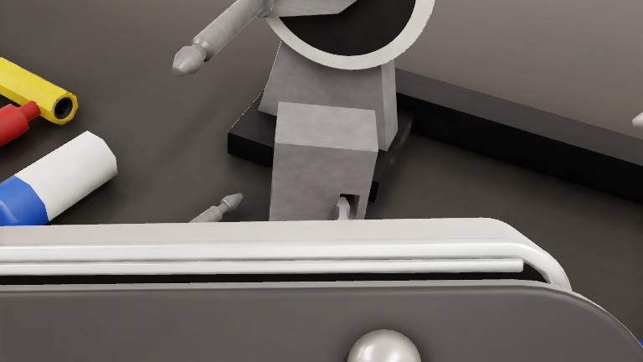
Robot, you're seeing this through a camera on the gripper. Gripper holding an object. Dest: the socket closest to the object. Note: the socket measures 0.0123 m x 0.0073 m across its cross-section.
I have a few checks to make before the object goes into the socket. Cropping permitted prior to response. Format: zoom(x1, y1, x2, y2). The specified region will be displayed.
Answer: zoom(300, 160, 400, 260)
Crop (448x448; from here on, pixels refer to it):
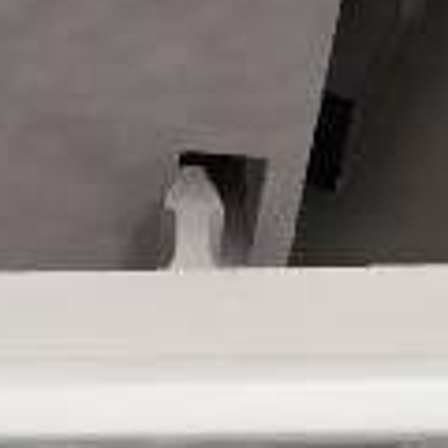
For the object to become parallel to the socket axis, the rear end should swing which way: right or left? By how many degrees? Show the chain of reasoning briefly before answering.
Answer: Leading end at (189, 194)
10 mm back along its center line: (189, 278)
If it were straight, that would be at (191, 280)
The difference has a component of 1.8 px left
At about 12.37 px/mm, that's 1.8 / 12.37 = 0.1 mm
Its rear end leans asin(0.1 / 10) = 1° that way, so its leading end points right
Answer: Right, 1°
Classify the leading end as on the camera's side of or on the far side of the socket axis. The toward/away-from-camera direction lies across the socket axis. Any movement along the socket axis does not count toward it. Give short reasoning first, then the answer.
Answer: Leading end at (189, 194), socket at (215, 208)
Gap along the axis ≈ 0.6 mm
Pushed straight in, it lands at (189, 189)
Its miss has a component of 19.2 px towards the camera
Scale that way ≈ 8.73 px/mm
Offset = 19.2 / 8.73 = 2.2 mm
Answer: Camera's side
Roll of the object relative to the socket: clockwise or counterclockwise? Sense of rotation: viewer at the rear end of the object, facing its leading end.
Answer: Counterclockwise
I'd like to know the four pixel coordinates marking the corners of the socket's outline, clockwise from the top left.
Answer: (181, 150), (268, 157), (248, 263), (163, 257)
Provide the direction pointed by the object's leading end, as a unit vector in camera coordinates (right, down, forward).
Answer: [0.02, -0.65, 0.76]
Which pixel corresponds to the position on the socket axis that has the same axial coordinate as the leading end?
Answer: (215, 213)
